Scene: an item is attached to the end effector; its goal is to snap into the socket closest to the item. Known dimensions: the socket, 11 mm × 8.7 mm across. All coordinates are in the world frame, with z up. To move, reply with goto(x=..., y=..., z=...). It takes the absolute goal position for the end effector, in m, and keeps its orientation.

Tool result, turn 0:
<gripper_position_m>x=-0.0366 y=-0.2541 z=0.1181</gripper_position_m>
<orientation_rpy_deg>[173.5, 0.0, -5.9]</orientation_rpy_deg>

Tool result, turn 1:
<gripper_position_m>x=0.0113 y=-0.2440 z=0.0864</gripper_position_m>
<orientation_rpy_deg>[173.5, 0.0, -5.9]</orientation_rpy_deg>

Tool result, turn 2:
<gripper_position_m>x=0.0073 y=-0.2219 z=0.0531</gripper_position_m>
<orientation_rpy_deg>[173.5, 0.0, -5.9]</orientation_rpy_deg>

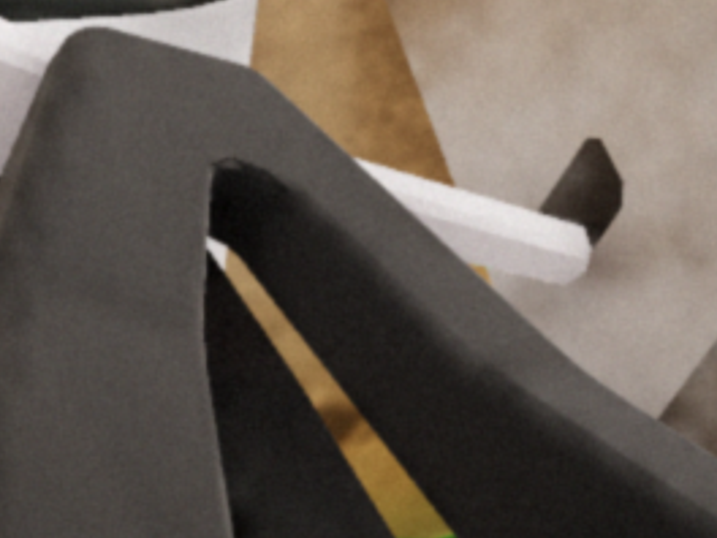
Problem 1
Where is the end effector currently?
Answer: x=0.0073 y=-0.2219 z=0.0531
